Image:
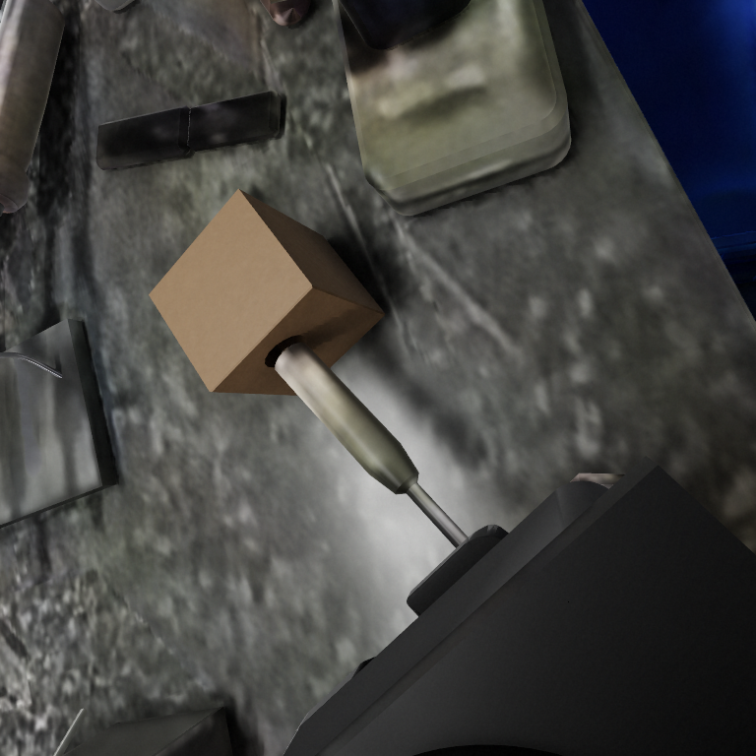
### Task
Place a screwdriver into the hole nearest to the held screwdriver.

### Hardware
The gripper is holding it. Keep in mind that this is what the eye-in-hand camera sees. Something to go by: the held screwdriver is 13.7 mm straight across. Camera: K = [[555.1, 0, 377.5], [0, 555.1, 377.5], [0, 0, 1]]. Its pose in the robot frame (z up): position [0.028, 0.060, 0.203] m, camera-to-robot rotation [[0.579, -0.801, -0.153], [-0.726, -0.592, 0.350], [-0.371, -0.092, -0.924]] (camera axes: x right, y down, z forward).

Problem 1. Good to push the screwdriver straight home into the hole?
No. Tilt the screwdriver's back end 6.6° left and 3.4° to the far side, pivoting on its leading end. Then slide it straight in.
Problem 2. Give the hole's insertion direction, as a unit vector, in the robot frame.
[0.23, 0.97, 0.00]
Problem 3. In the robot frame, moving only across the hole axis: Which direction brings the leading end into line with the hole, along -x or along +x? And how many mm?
0.0 mm
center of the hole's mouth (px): [286, 351]
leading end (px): [288, 353]
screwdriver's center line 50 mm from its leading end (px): [384, 458]
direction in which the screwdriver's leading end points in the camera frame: [-0.66, -0.67, 0.35]
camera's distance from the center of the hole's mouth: 19.4 cm
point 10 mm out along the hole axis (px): [301, 373]
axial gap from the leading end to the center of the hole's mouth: 1.2 mm
